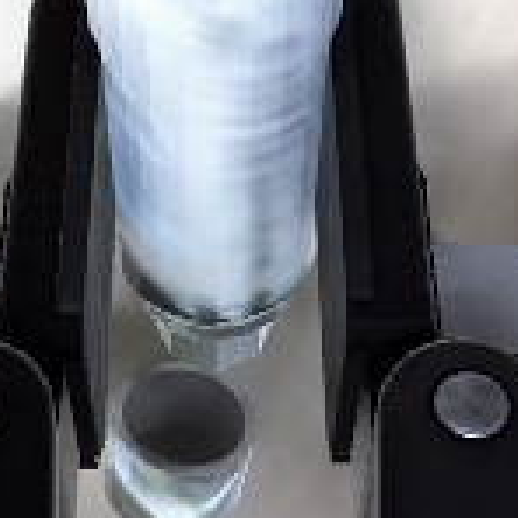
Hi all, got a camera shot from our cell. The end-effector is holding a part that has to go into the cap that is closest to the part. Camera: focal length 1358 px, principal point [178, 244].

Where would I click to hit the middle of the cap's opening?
[184, 416]

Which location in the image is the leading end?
[214, 320]

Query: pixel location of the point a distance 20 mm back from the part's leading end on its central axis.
[214, 214]

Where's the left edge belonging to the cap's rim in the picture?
[123, 403]

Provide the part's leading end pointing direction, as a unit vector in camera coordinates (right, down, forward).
[0.02, 0.59, 0.81]

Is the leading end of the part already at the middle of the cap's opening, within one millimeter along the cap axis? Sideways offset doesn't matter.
no

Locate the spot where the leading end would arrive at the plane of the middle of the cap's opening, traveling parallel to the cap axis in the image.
[197, 396]

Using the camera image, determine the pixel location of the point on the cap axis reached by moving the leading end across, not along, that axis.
[200, 340]

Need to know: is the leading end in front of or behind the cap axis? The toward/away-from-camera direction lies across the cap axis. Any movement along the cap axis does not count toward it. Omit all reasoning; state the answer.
behind

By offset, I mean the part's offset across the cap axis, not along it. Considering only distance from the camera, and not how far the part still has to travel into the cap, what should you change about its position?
Move it closer to the camera

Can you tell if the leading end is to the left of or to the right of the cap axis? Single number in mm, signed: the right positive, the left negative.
1.1

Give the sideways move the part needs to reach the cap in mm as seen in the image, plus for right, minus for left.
-1.1 mm

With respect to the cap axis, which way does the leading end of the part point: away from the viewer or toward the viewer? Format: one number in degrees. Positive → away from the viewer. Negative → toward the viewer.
13

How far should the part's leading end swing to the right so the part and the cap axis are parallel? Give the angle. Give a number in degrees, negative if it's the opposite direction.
-7
